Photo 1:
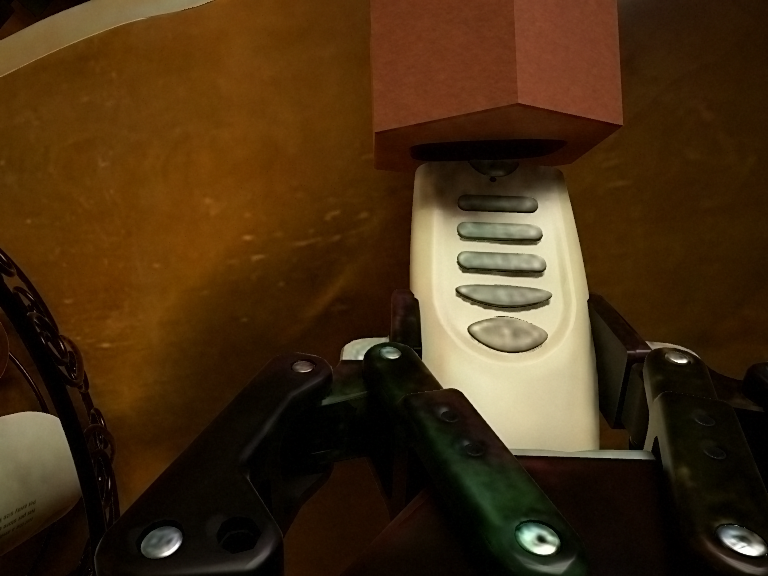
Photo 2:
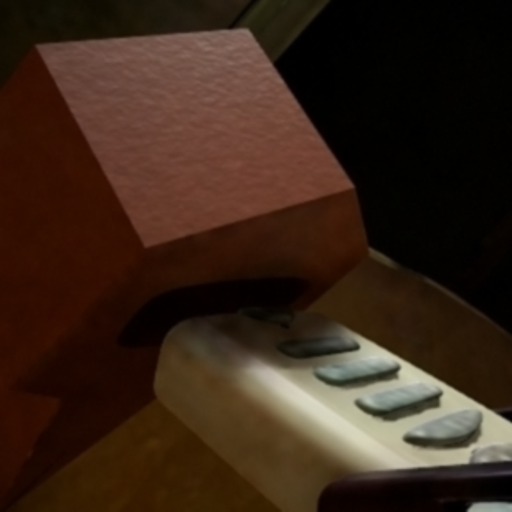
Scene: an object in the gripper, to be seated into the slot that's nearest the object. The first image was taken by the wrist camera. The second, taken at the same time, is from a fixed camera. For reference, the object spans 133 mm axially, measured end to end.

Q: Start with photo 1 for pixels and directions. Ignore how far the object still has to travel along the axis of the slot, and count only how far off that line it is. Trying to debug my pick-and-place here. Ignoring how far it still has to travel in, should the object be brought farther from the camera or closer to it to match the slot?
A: Closer

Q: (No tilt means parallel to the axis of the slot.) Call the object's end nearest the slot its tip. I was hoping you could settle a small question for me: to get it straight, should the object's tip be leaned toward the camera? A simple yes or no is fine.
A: Yes

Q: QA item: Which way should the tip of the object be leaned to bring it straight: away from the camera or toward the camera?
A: The tip should be leaned 29° toward the camera.

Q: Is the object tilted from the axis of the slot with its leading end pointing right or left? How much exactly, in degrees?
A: Left, 1°

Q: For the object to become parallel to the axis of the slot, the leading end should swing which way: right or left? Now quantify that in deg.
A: Right, 1°

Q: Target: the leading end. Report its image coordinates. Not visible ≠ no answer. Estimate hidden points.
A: (486, 180)

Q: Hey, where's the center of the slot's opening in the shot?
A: (485, 150)

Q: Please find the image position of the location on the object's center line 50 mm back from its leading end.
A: (496, 312)

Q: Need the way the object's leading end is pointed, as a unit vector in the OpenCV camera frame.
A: [0.03, -0.86, 0.51]

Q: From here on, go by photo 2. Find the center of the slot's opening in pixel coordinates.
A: (224, 310)

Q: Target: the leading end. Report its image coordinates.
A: (242, 349)

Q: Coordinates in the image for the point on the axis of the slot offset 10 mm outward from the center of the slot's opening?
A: (245, 347)

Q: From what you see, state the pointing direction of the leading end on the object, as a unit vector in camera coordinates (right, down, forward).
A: [-0.80, -0.40, 0.45]

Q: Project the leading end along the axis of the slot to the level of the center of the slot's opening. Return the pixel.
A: (222, 312)

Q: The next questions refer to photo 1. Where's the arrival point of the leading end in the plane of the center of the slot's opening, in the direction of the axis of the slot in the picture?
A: (485, 151)
